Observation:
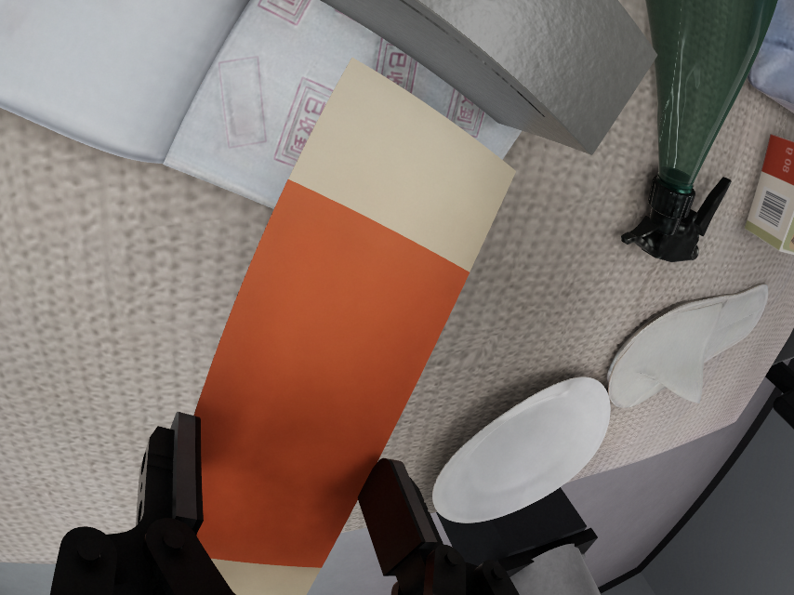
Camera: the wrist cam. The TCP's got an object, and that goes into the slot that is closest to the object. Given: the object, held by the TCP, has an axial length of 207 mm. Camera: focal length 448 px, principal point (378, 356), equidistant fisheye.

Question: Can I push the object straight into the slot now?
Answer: No. Swing the object's back end 7 degrees to the left and 14 degrees further from the camera, pivoting on its leading end. Move the object 1.5 mm to the left and 6.9 mm further from the camera. Then slide it straight in.

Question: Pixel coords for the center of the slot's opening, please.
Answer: (478, 57)

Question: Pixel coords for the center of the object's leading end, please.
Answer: (444, 116)

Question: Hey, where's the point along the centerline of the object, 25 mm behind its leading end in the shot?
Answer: (410, 185)

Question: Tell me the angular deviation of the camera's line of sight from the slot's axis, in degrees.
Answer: 73 degrees

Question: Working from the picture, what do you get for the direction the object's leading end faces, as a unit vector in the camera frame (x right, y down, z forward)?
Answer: [0.42, -0.89, -0.17]

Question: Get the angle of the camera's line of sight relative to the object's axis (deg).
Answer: 69 degrees

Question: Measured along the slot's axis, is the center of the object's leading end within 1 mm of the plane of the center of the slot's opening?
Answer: no

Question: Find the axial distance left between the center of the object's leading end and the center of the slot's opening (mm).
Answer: 24.6 mm

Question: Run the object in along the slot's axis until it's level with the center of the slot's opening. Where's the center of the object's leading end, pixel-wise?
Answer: (486, 55)

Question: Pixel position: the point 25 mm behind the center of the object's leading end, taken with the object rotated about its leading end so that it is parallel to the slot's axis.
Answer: (400, 182)
